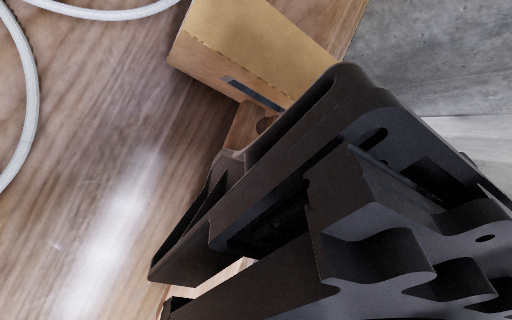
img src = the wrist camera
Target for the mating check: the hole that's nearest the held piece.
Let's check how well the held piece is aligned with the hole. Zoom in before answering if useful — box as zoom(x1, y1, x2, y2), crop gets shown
zoom(200, 20, 320, 140)
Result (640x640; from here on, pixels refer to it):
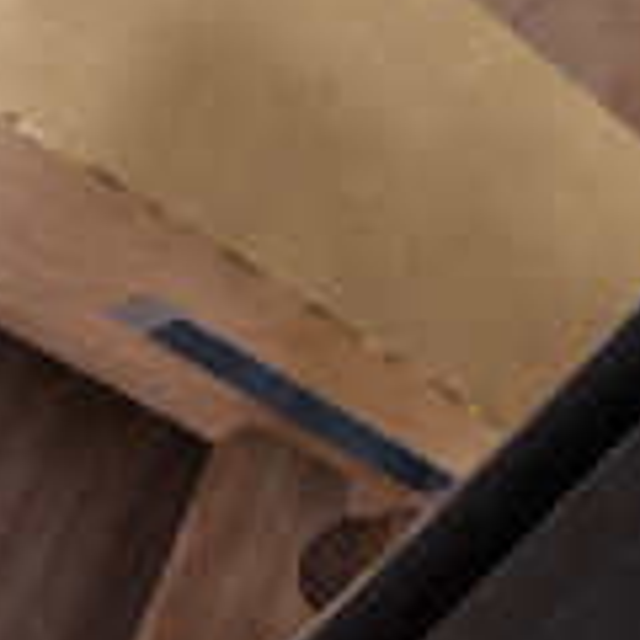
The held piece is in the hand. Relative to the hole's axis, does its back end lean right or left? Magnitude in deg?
1° right
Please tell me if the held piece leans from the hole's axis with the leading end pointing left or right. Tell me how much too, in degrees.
1° left
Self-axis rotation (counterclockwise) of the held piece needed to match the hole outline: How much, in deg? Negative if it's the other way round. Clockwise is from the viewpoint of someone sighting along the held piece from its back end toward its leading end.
-8
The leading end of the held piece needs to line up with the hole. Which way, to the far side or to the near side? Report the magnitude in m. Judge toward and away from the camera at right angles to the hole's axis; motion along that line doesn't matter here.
0.018 m to the near side
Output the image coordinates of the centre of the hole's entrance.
(309, 412)
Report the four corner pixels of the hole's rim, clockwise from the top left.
(141, 334), (181, 317), (469, 487), (414, 490)
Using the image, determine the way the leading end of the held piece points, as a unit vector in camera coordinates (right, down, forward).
[0.36, -0.93, 0.07]
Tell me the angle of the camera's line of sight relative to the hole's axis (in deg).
74
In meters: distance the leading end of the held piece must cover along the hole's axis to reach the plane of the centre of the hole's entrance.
0.002 m
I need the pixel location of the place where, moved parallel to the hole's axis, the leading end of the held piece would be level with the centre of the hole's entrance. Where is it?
(368, 480)
